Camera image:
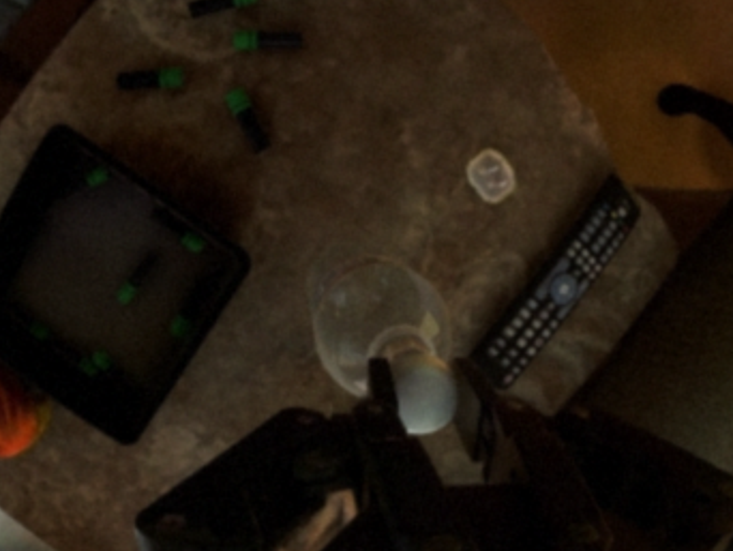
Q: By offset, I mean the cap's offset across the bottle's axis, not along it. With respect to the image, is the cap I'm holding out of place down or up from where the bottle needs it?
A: down

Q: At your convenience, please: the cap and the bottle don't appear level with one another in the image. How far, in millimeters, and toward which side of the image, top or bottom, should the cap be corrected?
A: Toward the top, 3.5 mm
